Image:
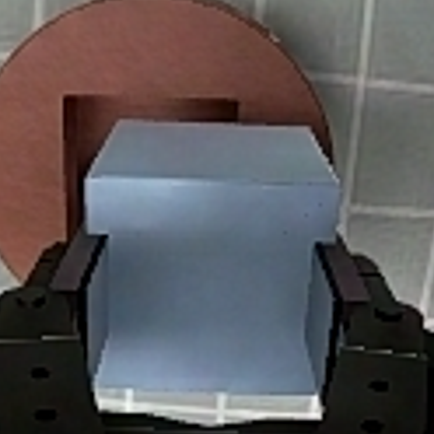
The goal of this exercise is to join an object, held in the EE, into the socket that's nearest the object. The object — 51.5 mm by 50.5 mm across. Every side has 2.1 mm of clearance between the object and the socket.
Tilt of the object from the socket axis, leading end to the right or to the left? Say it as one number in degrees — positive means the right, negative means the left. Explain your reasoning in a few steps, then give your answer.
Leading end at (210, 212)
50 mm back along its center line: (208, 292)
If it were straight, that would be at (209, 293)
The difference has a component of 1.3 px to the left
At about 4.74 px/mm, that's 1.3 / 4.74 = 0.3 mm
Its tail end leans asin(0.3 / 50) = 0° that way
So: 0
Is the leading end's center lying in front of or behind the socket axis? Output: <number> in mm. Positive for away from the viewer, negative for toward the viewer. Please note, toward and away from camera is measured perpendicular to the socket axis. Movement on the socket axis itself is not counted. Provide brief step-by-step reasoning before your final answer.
Leading end at (210, 212), socket at (149, 180)
Gap along the axis ≈ 34.7 mm
Pushed straight in, it lands at (209, 174)
Its miss has a component of 13.8 px toward the viewer
Scale that way ≈ 2.97 px/mm
Offset = 13.8 / 2.97 = 4.6 mm
So: -4.6
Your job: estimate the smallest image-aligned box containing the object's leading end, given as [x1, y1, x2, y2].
[117, 118, 309, 297]
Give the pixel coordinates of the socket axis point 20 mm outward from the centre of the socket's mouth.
(144, 201)
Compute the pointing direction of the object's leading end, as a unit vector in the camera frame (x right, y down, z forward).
[0.01, -0.25, 0.97]
